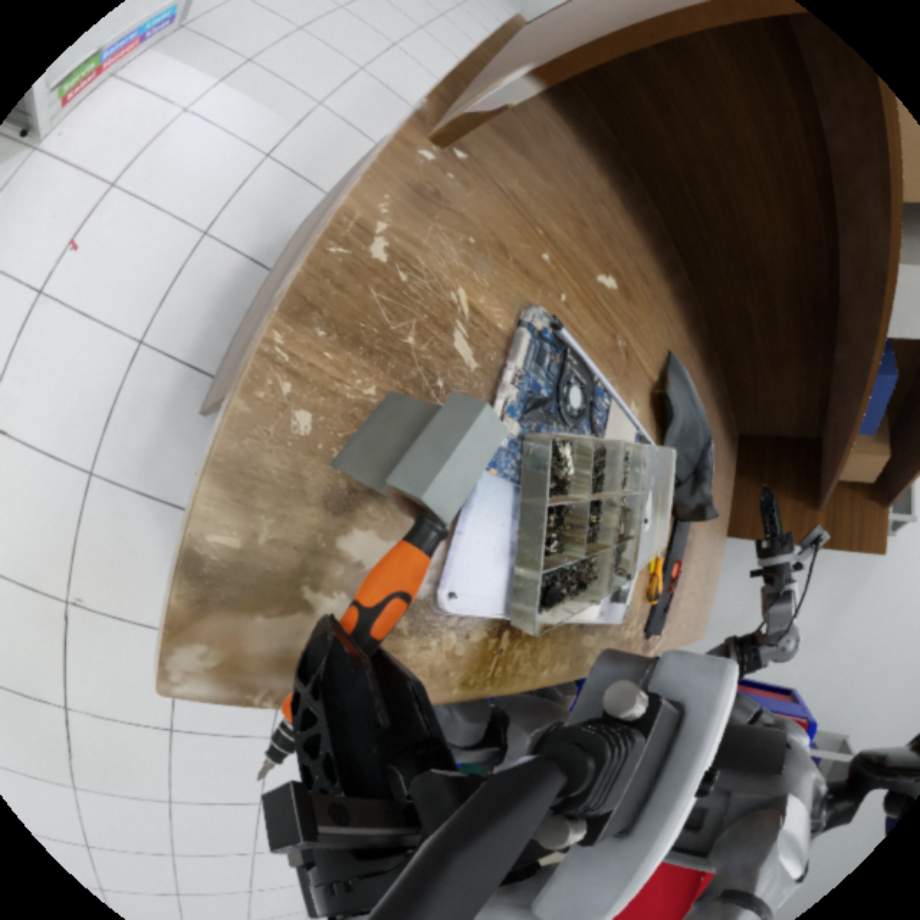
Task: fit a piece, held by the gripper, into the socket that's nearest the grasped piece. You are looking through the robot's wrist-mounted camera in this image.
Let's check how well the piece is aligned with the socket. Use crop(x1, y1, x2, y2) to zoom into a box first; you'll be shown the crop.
crop(330, 420, 590, 680)
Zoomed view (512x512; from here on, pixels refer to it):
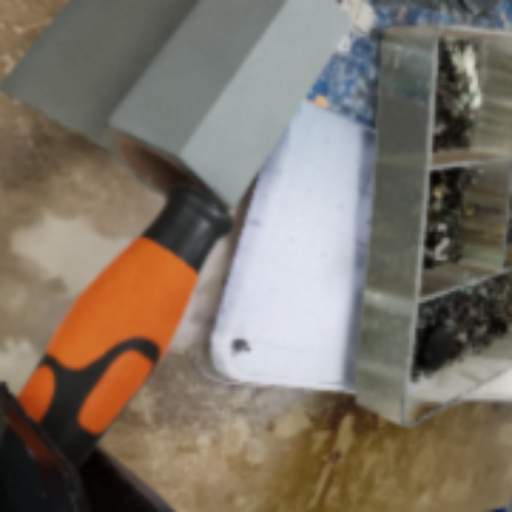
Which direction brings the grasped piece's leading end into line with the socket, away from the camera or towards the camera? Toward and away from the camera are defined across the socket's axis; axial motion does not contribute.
Away
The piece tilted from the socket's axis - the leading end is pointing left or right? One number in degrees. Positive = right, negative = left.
0
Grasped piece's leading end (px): x=206, y=200
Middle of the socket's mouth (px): x=162, y=175
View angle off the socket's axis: 75 deg
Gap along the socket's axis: 0.0023 m
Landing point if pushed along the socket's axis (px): x=212, y=191
